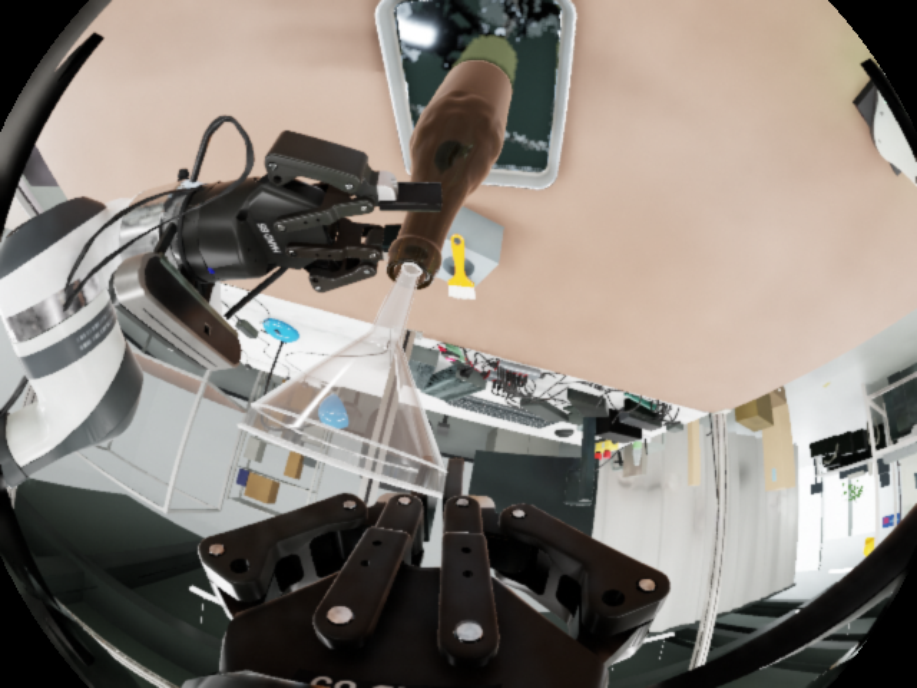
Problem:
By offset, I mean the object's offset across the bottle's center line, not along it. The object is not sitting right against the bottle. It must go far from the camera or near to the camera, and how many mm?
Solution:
Far from the camera, by 10.4 mm.
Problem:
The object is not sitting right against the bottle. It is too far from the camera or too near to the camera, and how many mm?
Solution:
Too near to the camera, by 10.4 mm.
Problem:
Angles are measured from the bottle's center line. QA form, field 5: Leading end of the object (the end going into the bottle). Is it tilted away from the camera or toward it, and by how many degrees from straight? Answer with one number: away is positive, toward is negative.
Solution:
-2°
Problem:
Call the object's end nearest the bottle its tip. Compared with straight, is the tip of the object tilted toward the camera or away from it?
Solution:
The tip is tilted 2° toward the camera.
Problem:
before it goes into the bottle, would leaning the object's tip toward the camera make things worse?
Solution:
yes
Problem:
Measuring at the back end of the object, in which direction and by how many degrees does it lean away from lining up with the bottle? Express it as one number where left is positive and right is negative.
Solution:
+3°
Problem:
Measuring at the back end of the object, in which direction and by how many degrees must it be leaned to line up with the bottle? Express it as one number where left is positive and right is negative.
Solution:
-3°
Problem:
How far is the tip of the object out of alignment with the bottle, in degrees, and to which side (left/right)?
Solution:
3 degrees, right
